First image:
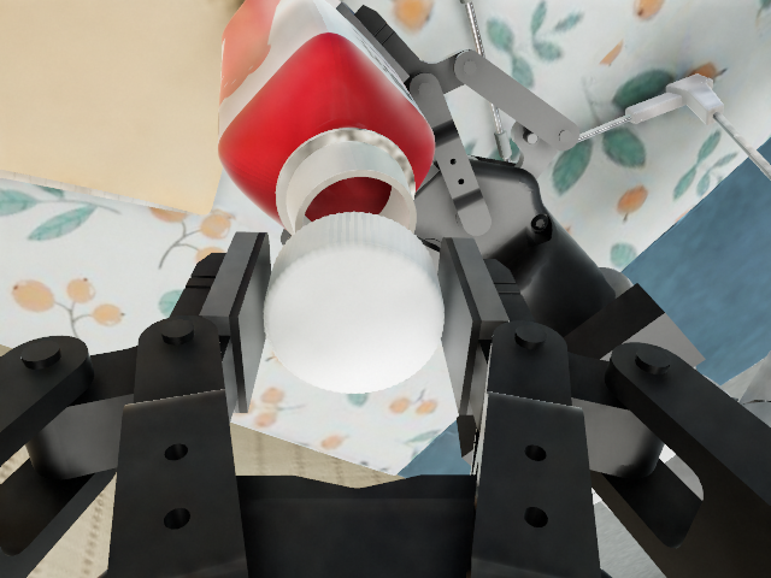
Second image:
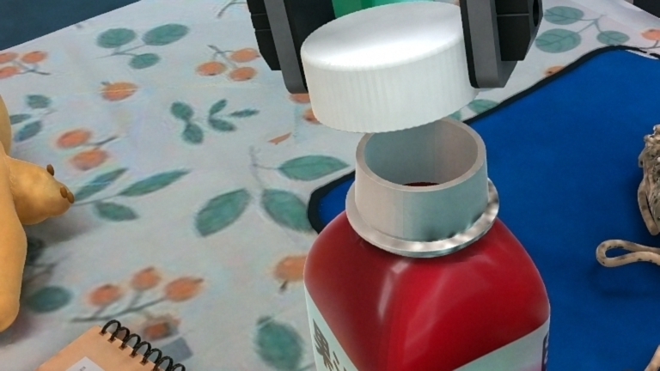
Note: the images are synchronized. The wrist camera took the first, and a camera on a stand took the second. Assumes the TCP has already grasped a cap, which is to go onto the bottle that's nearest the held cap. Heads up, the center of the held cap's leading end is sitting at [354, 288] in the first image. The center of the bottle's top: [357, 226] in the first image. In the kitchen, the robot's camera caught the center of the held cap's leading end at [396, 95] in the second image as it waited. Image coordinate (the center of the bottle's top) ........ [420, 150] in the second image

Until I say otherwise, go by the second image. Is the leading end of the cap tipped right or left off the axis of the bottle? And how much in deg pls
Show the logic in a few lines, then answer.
Leading end at [396, 95]
10 mm back along its center line: [389, 56]
If it were straight, that would be at [395, 59]
The difference has a component of 5.8 px left
At about 4.3 px/mm, that's 5.8 / 4.3 = 1.3 mm
Its rear end leans asin(1.3 / 10) = 7° that way, so its leading end points right
So: 7° right
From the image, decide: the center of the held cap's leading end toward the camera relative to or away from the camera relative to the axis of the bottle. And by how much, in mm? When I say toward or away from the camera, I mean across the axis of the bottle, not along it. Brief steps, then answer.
The second image: leading end at [396, 95], bottle at [420, 150]
The first image: leading end at [354, 288], bottle at [357, 226]
Let g be the gap along the axis, d the offset away from the second image's camera, and s the offset to the right in the second image
s ≈ -5.4 mm
In the second image it looks 13.2 mm out along the axis: 0.8 g + 0.6 d + 0.01 s = 13.2
In the first image it looks 14.0 mm out along the axis: 0.56 g - 0.83 d = 14.0
Solving: g = 19.4 mm, d = -3.8 mm
So: 3.8 mm toward
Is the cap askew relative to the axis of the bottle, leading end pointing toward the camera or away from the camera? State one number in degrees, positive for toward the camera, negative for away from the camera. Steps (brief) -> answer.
Leading end at [396, 95]
10 mm back along its center line: [389, 56]
If it were straight, that would be at [395, 59]
The difference has a component of 4.1 px away from the camera
At about 2.26 px/mm, that's 4.1 / 2.26 = 1.8 mm
Its rear end leans asin(1.8 / 10) = 10° that way, so its leading end points toward the camera
So: 10
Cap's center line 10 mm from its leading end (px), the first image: [354, 310]
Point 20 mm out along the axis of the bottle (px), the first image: [372, 270]
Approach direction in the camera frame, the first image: [-0.22, -0.61, 0.76]
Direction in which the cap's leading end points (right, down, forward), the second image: [0.20, 0.87, 0.46]
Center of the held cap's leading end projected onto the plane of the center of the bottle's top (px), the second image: [399, 159]
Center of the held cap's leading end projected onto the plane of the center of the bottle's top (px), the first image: [341, 244]
